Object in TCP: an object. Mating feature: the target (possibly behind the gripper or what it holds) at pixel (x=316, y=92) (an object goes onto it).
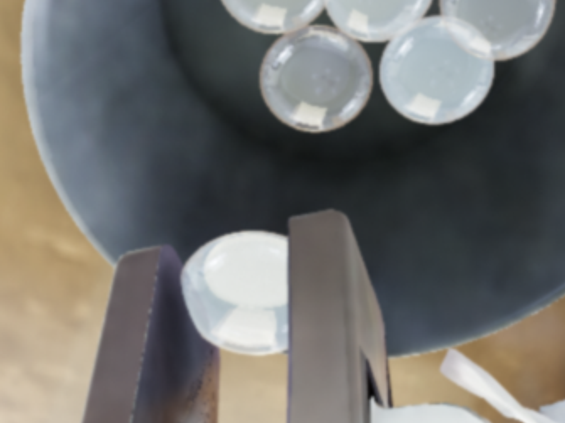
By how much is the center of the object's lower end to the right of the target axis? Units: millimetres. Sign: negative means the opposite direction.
-8.3

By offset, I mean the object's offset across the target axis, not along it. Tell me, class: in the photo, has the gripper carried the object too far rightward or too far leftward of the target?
It has carried it too far leftward.

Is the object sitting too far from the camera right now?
Yes

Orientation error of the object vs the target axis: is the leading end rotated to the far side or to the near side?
Near side

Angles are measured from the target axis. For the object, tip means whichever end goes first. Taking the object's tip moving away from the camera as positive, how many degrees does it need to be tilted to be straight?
12°

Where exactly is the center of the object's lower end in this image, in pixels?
(256, 273)

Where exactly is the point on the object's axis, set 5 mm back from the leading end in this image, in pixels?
(254, 303)

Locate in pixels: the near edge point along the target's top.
(317, 60)

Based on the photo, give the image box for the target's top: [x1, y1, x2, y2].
[282, 60, 351, 123]

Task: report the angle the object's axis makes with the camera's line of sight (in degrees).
47

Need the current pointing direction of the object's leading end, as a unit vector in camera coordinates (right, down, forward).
[0.03, -0.63, 0.78]

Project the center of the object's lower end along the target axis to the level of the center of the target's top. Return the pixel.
(266, 131)

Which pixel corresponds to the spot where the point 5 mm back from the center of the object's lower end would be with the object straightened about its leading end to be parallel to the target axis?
(254, 297)
